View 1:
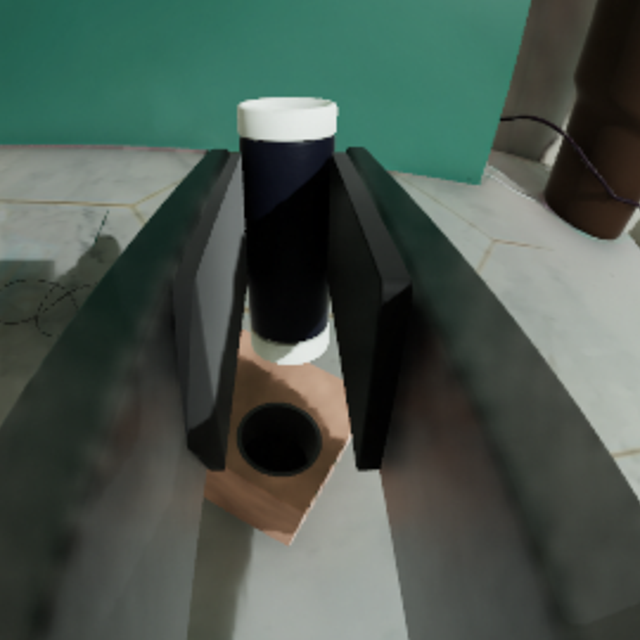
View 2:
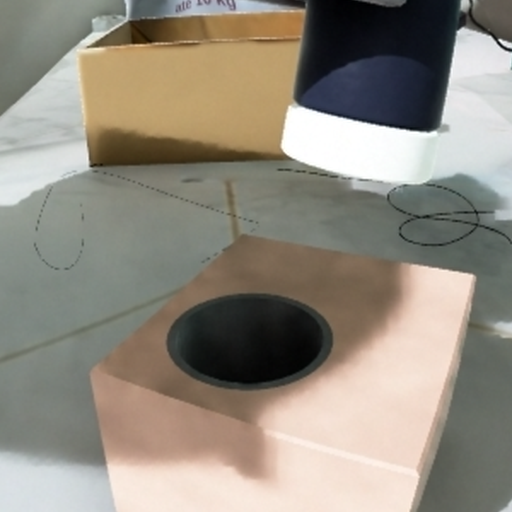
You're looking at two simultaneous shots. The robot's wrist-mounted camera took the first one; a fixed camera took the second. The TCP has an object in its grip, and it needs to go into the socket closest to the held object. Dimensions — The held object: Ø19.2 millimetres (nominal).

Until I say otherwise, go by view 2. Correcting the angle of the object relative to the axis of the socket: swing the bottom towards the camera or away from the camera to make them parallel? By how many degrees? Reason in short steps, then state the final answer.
If it were straight, the object would be seen about 71° from end-on
It's seen about 81° from end-on
Its upper end leans 81 - 71 = 10° away from the camera, so its bottom points towards the camera
Final answer: 10° away
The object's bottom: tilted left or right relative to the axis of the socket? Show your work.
Bottom at (356, 164)
10 mm back along its center line: (370, 85)
If it were straight, that would be at (357, 85)
The difference has a component of 14.7 px right
At about 8.07 px/mm, that's 14.7 / 8.07 = 1.8 mm
Its upper end leans asin(1.8 / 10) = 10° that way, so its bottom points left
Final answer: Left
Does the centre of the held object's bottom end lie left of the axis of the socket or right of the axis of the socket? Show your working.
Bottom at (356, 164), socket at (249, 336)
Gap along the axis ≈ 24.7 mm
Pushed straight in, it lands at (346, 328)
Its miss has a component of 96.5 px right
Scale that way ≈ 7.05 px/mm
Offset = 96.5 / 7.05 = 13.7 mm
Final answer: Right
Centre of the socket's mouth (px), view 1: (279, 438)
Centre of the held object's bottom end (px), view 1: (289, 341)
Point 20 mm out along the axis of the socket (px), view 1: (288, 398)
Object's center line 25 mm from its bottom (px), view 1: (288, 249)
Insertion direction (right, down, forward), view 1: [-0.14, 0.71, 0.69]
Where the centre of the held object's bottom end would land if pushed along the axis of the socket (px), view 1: (279, 395)
